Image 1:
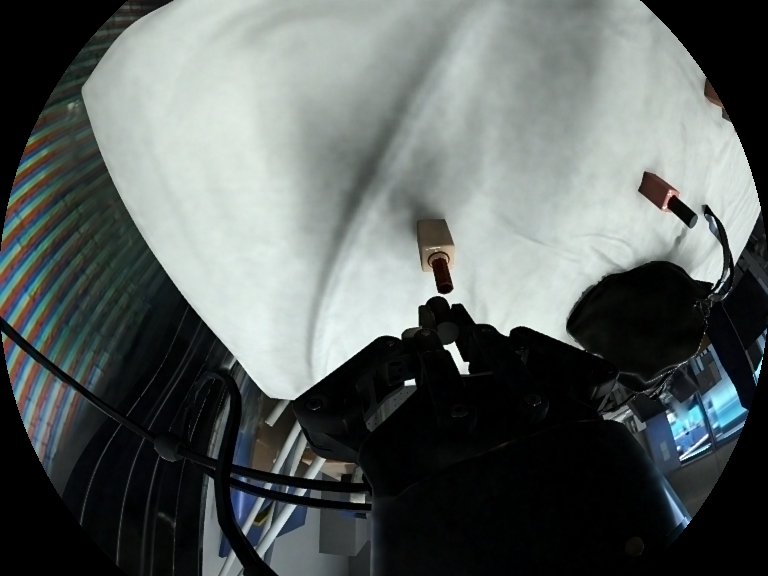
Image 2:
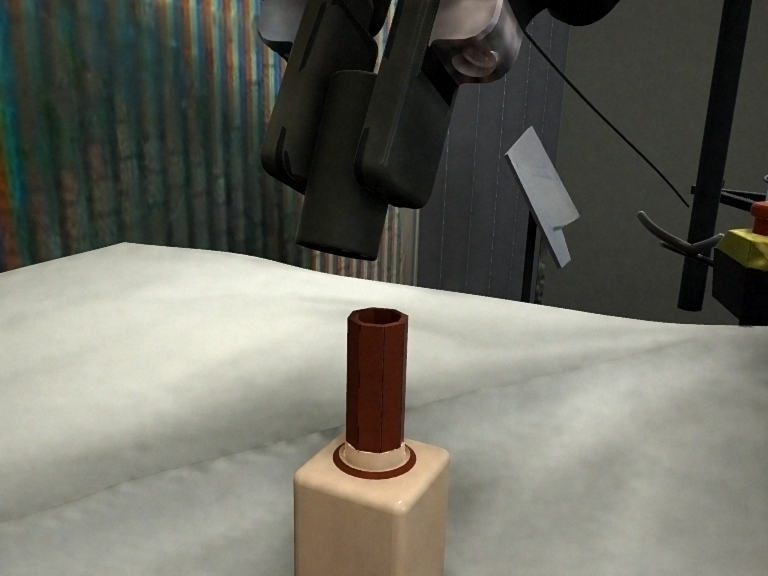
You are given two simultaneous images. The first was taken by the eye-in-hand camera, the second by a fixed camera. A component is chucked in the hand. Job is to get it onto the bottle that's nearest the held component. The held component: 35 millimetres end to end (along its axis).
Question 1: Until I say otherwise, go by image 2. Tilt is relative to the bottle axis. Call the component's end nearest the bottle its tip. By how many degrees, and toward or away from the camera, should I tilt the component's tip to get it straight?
18.7 degrees, away from the camera.
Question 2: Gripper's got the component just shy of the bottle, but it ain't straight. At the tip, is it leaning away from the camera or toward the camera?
Toward
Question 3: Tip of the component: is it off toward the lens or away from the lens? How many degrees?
Toward the lens, 18.7°
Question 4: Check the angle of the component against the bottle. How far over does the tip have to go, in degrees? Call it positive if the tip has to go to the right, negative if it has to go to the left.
+11.1°
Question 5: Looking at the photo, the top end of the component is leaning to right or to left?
right
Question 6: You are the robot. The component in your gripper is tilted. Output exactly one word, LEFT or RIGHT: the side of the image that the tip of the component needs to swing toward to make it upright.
RIGHT
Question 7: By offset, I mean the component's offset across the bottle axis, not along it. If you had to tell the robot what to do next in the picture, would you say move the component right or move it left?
I'd say move it right.
